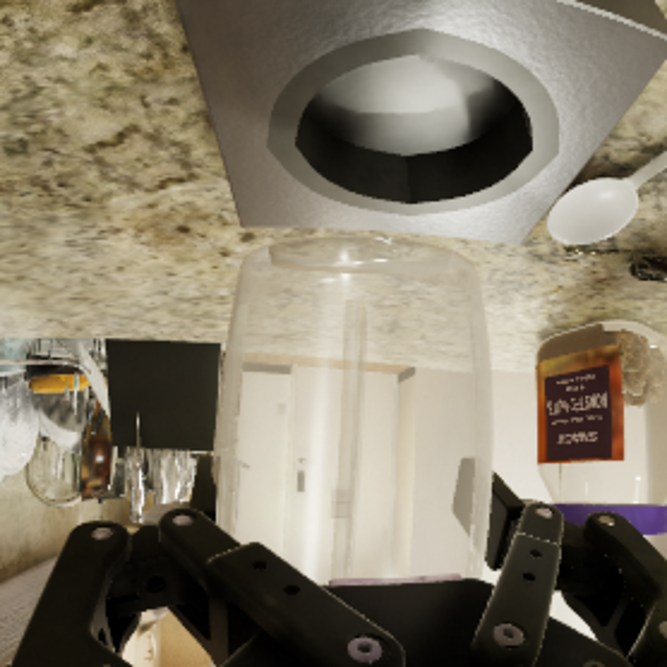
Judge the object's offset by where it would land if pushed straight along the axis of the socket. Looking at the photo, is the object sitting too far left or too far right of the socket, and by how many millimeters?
Too far left, 19 mm
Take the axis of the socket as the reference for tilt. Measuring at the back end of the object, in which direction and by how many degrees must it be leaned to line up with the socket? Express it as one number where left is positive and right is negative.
-2.8°
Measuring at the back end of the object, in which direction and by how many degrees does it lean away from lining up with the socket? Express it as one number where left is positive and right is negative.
+2.8°
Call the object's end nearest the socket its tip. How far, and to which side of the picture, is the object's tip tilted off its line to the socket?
2.8° to the right
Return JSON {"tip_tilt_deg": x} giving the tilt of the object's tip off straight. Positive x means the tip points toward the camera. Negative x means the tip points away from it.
{"tip_tilt_deg": 19.1}
